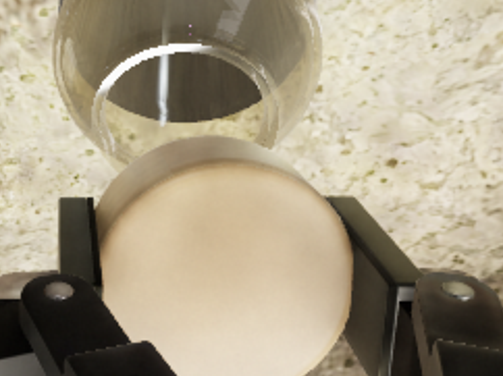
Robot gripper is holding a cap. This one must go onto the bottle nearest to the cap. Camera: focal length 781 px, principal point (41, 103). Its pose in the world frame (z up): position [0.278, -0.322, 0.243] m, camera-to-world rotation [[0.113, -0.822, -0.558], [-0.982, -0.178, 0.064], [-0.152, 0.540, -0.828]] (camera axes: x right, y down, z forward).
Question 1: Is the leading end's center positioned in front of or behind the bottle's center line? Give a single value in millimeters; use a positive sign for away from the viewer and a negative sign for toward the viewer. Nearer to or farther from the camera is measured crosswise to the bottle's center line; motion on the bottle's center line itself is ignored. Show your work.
Leading end at (203, 245), bottle at (182, 124)
Gap along the axis ≈ 19.1 mm
Pushed straight on, it lands at (202, 189)
Its miss has a component of 64.5 px away from the viewer
Scale that way ≈ 3.53 px/mm
Offset = 64.5 / 3.53 = 18.3 mm
Answer: 18.3
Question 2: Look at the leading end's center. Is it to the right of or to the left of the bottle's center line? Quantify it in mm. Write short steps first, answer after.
Leading end at (203, 245), bottle at (182, 124)
Gap along the axis ≈ 19.1 mm
Pushed straight on, it lands at (202, 189)
Its miss has a component of 18.5 px to the right
Scale that way ≈ 4.47 px/mm
Offset = 18.5 / 4.47 = 4.1 mm
Answer: Right, 4.1 mm
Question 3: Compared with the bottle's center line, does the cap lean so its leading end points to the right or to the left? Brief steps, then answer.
Leading end at (203, 245)
20 mm back along its center line: (223, 287)
If it were straight, that would be at (205, 317)
The difference has a component of 17.7 px to the right
At about 5.38 px/mm, that's 17.7 / 5.38 = 3.3 mm
Its back end leans asin(3.3 / 20) = 9° that way, so its leading end points to the left
Answer: Left
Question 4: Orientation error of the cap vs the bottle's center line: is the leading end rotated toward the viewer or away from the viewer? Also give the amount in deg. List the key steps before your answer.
Leading end at (203, 245)
20 mm back along its center line: (223, 287)
If it were straight, that would be at (205, 317)
The difference has a component of 24.5 px toward the viewer
At about 3.71 px/mm, that's 24.5 / 3.71 = 6.6 mm
Its back end leans asin(6.6 / 20) = 19° that way, so its leading end points away from the viewer
Answer: Away, 19 degrees
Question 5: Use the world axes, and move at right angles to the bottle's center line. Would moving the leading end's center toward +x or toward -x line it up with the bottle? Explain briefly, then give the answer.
Move to the right ≈ -4.1 mm, along [0.23, -0.97, 0.00]
Move away from the viewer ≈ -18.3 mm, along [-0.97, -0.23, 0.00]
x: -4.1 × 0.23 + -18.3 × -0.97 = 16.8 mm
Answer: +x
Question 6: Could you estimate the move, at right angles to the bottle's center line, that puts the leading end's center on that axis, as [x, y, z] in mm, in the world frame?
[16.9, 8.2, 0.0]
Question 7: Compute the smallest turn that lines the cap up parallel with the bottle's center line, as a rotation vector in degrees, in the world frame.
[-5, -21, 0]
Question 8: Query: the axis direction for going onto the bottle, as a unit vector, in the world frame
[0.00, 0.00, -1.00]
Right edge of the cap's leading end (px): (321, 240)
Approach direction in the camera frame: [0.15, -0.54, 0.83]
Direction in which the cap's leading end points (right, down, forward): [0.02, -0.22, 0.97]
